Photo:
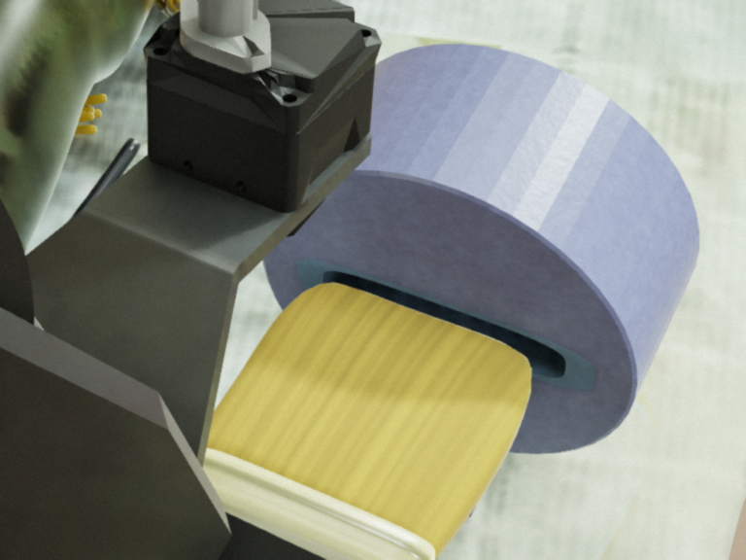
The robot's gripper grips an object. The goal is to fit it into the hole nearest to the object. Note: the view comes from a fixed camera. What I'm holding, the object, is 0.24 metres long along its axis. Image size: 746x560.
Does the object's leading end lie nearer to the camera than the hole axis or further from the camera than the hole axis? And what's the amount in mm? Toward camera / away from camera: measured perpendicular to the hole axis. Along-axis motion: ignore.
Nearer, 4.8 mm

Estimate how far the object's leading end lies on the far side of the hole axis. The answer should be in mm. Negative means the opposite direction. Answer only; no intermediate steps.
-4.8

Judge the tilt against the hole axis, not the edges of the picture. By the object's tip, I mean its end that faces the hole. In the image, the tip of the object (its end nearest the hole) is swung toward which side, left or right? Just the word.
right

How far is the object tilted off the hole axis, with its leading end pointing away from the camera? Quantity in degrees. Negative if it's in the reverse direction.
7

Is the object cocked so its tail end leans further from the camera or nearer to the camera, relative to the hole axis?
Nearer
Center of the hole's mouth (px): (441, 323)
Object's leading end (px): (431, 317)
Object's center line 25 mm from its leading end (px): (382, 391)
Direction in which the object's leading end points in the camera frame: [0.44, -0.62, 0.65]
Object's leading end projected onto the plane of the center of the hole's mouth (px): (437, 307)
